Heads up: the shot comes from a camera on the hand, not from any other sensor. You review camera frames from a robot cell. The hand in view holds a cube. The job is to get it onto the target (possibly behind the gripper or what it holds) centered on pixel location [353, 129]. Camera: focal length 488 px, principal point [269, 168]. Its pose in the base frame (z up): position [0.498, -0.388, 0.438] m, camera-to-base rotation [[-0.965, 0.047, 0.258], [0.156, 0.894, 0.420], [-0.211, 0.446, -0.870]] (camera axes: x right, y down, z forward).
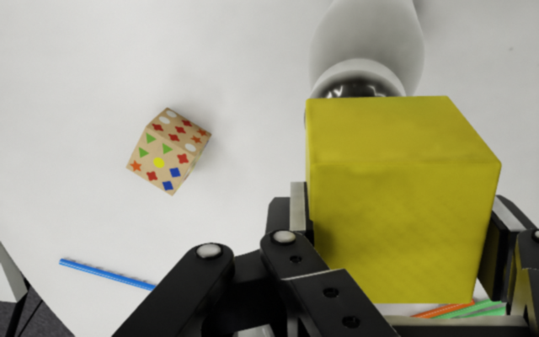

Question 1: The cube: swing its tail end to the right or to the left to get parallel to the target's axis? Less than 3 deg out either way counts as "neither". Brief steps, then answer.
Leading end at [371, 158]
50 mm back along its center line: [397, 240]
If it were straight, that would be at [366, 234]
The difference has a component of 31.4 px to the right
At about 3.65 px/mm, that's 31.4 / 3.65 = 8.6 mm
Its tail end leans asin(8.6 / 50) = 10° that way, so its leading end points to the left
So: Left

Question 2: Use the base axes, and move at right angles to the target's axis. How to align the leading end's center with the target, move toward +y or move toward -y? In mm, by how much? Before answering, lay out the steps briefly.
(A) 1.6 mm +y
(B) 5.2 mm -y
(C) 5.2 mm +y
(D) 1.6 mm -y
Move to the right ≈ -8.1 mm, along [-0.98, 0.17, 0.00]
Move further from the camera ≈ -3.9 mm, along [0.17, 0.98, 0.00]
y: -8.1 × 0.17 + -3.9 × 0.98 = -5.2 mm
So: B

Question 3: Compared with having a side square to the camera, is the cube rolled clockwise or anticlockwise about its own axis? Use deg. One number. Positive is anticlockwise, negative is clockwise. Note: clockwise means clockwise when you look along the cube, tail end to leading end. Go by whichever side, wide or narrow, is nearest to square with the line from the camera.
-19

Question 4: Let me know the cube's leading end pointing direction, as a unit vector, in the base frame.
[0.17, -0.05, -0.98]

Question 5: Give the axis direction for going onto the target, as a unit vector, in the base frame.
[0.00, 0.00, -1.00]

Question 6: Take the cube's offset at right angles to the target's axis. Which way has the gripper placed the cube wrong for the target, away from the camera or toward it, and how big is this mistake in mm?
Away from the camera, 3.9 mm.
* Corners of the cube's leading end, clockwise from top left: [305, 97], [448, 94], [431, 213], [305, 214]
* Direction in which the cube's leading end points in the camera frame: [0.04, -0.48, 0.88]
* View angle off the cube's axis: 29 deg
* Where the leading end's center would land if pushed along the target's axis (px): [373, 140]
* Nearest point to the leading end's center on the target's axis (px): [350, 146]
